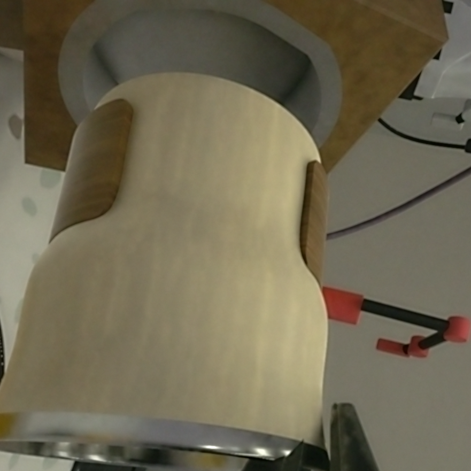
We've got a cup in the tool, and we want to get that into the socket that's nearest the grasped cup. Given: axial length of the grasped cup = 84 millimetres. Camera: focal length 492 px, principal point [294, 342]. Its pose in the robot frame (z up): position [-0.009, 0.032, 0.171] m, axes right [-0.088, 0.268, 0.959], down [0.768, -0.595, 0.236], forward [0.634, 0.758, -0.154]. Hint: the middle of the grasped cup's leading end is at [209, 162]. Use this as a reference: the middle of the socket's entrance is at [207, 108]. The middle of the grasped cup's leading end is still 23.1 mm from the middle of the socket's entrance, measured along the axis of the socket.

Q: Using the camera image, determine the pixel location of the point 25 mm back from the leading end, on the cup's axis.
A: [197, 239]
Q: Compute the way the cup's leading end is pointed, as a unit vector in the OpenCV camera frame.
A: [0.07, -0.95, 0.31]
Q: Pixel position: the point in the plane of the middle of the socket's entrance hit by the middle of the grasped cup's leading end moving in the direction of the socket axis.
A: [208, 96]
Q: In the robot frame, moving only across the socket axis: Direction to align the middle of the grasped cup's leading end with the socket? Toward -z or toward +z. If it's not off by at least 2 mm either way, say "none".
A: none
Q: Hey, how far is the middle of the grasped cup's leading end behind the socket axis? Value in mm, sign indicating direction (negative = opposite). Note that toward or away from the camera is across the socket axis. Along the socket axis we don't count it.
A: -5.0
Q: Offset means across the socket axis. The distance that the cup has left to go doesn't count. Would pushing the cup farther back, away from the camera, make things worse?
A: No
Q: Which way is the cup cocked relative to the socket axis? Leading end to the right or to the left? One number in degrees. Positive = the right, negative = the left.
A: 8.3
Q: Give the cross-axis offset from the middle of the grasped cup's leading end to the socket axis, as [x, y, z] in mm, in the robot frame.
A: [4.2, 2.4, -1.3]
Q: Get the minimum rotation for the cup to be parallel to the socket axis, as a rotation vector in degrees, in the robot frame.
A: [-7, -4, 2]
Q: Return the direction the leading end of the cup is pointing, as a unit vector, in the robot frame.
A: [-0.54, 0.82, -0.20]
